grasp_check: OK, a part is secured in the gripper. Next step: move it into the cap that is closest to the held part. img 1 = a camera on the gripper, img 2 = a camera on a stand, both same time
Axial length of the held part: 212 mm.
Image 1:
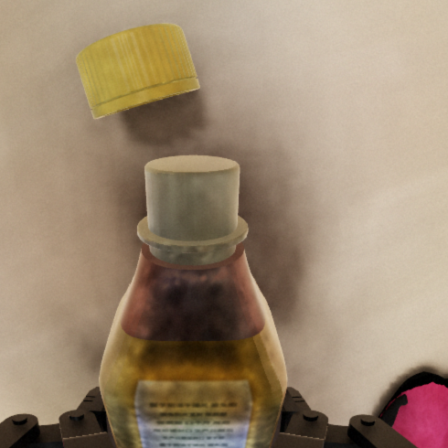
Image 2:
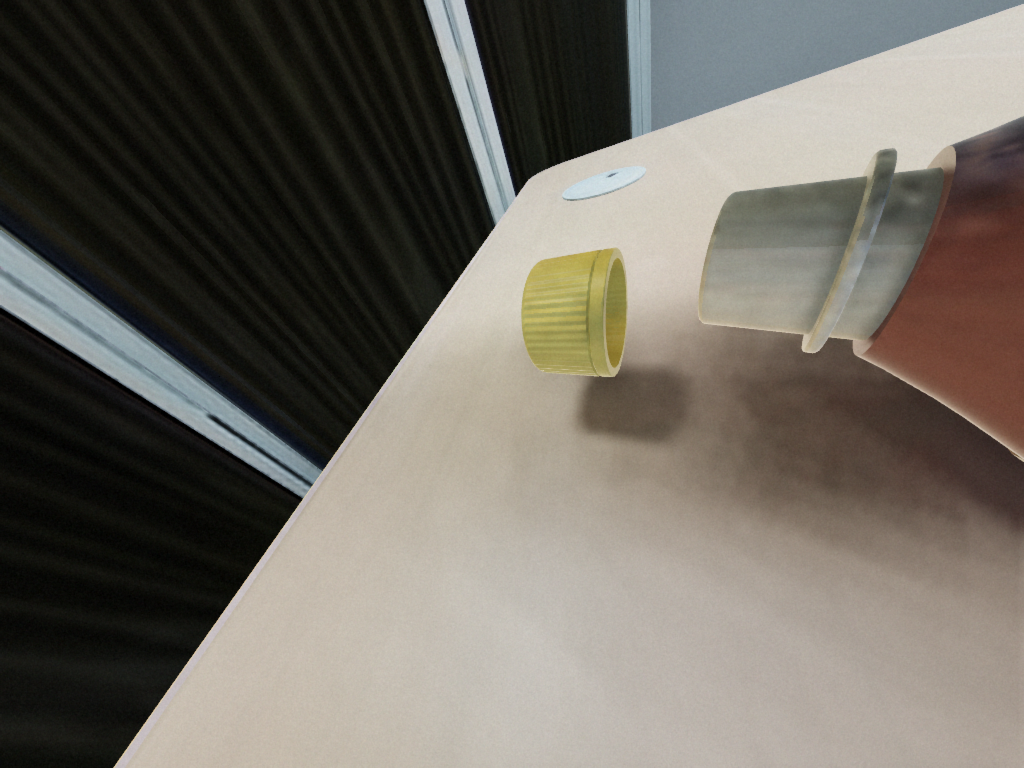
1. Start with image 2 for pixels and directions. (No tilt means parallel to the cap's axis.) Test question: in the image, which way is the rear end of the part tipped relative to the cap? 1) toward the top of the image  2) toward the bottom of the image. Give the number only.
2
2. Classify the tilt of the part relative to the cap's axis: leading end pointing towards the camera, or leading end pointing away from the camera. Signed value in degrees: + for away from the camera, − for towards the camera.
12.1
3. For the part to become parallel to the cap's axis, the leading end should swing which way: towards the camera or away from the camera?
towards
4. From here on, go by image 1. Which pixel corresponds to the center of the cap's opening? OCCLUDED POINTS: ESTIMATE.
(146, 102)
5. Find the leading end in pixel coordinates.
(192, 162)
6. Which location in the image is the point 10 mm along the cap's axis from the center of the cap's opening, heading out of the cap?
(156, 135)
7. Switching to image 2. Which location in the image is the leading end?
(715, 262)
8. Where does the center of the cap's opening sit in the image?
(617, 314)
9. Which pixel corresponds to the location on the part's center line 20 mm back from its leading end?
(850, 262)
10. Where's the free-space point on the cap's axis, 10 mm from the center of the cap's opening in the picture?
(663, 312)
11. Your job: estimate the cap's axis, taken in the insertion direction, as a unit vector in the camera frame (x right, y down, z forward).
[-0.87, -0.06, 0.49]
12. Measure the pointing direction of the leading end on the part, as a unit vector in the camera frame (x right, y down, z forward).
[-0.75, -0.25, 0.61]
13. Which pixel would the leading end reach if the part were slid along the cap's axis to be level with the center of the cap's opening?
(620, 273)
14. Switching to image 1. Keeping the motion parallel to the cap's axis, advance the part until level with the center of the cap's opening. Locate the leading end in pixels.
(172, 94)
